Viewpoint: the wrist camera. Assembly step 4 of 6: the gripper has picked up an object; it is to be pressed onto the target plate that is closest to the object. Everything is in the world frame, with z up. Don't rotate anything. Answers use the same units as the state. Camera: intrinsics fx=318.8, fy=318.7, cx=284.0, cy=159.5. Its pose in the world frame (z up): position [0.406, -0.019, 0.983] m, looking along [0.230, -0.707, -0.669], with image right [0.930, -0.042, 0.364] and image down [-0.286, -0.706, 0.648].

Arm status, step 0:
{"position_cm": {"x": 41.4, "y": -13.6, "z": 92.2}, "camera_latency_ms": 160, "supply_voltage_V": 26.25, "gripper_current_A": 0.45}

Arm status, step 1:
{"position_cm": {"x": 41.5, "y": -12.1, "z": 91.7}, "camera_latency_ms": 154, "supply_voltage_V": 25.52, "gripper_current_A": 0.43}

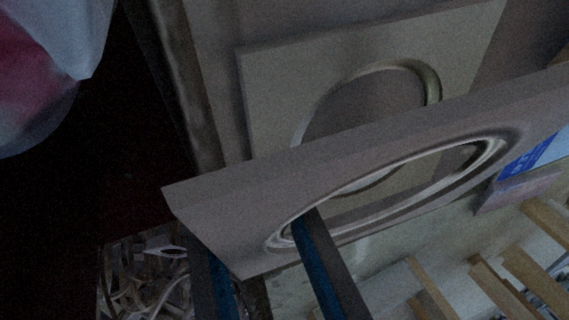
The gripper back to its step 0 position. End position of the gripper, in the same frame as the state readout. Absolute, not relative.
{"x": 41.4, "y": -13.6, "z": 92.2}
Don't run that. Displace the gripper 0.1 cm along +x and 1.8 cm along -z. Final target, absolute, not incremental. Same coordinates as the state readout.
{"x": 41.6, "y": -12.1, "z": 89.9}
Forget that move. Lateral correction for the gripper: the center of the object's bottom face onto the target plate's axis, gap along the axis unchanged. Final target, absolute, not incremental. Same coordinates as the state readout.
{"x": 44.2, "y": -13.8, "z": 91.7}
